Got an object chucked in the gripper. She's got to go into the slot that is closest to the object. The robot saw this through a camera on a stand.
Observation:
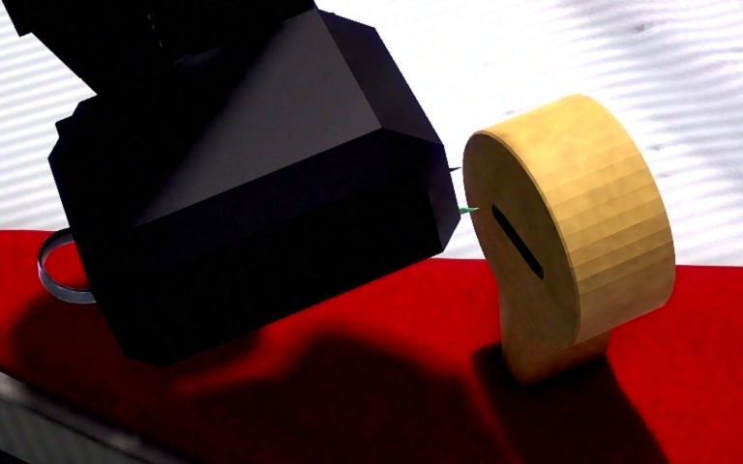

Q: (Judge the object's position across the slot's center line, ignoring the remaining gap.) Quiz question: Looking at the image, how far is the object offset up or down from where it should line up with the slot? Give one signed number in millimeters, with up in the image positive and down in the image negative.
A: +16.5 mm
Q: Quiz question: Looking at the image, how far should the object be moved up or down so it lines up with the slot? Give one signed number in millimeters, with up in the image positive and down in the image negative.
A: -16.5 mm
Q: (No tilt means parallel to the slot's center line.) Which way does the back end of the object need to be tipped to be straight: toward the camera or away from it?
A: The back end needs to be tipped away from the camera.
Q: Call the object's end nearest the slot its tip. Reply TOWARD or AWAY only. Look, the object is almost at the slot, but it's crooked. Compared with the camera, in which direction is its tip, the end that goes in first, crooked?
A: AWAY
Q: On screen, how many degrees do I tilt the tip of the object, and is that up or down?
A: 10.0°, up
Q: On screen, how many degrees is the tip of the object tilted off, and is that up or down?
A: 10.0°, down
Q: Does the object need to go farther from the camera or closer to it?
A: Closer to the camera, by 9.5 mm.
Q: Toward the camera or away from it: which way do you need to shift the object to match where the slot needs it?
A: Toward
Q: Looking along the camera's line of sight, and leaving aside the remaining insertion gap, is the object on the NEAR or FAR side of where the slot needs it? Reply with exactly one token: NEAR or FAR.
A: FAR
